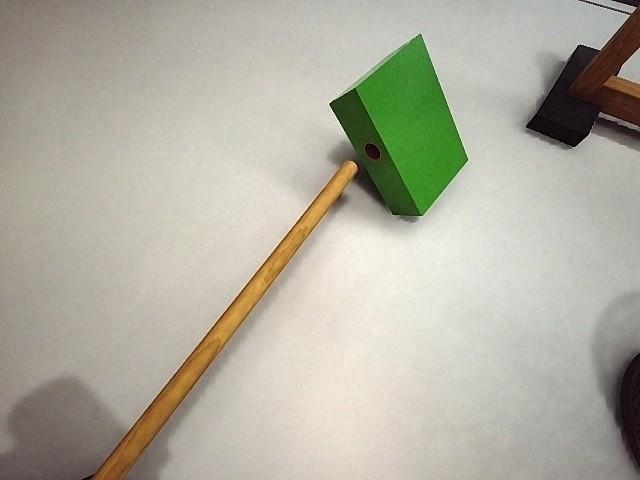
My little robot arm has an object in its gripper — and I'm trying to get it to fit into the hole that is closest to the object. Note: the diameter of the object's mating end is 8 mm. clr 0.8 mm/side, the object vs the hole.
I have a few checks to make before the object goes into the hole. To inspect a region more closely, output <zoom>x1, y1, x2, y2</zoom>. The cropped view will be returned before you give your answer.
<zoom>300, 120, 400, 220</zoom>
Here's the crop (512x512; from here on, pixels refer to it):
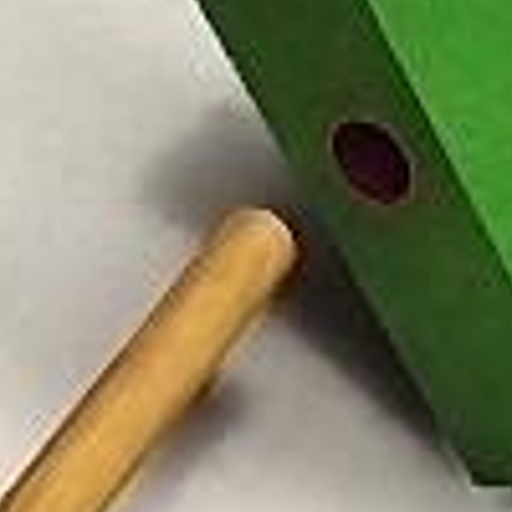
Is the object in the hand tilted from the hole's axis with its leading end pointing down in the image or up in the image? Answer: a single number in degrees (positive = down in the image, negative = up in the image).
-7
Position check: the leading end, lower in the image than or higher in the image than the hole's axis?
Higher
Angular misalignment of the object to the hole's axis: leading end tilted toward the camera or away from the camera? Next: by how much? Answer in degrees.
Away, 3°
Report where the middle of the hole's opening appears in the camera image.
(371, 162)
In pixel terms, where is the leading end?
(266, 232)
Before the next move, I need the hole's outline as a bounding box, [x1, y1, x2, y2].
[332, 120, 410, 203]
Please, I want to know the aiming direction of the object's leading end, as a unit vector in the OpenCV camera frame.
[0.56, -0.76, 0.34]
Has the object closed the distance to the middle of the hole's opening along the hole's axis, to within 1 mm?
No
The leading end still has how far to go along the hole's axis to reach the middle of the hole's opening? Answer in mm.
13.9 mm
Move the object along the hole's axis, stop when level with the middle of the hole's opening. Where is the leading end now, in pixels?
(351, 150)
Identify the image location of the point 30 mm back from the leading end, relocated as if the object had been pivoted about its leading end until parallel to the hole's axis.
(63, 429)
